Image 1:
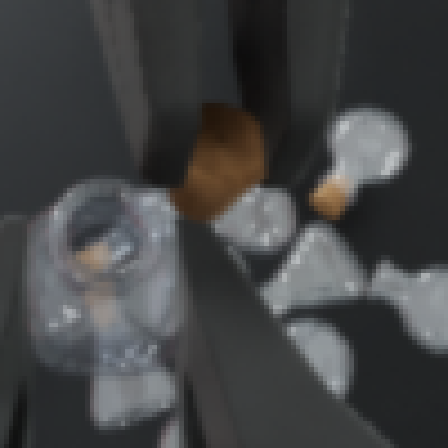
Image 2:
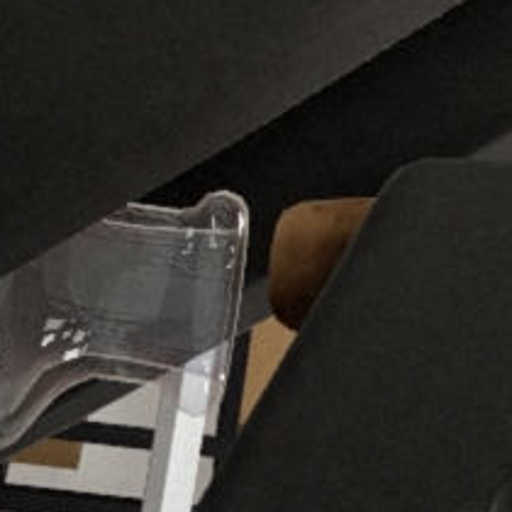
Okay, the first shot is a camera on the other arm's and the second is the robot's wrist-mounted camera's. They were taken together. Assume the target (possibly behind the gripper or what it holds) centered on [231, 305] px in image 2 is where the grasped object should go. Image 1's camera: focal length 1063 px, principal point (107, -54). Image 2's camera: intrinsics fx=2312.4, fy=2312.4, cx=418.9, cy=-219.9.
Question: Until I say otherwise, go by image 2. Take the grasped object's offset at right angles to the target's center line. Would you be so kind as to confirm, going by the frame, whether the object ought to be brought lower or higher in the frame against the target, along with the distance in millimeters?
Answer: Lower, 2 mm

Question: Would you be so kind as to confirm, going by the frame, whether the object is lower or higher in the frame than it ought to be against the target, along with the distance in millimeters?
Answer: Higher, 2 mm

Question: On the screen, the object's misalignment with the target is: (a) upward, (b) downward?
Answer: (a) upward

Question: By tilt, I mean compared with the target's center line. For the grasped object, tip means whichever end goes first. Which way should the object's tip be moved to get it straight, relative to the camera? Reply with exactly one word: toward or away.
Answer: toward

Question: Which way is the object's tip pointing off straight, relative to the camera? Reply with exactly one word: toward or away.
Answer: away

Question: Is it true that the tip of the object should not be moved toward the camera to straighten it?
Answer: No

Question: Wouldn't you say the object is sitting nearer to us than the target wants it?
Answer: Yes
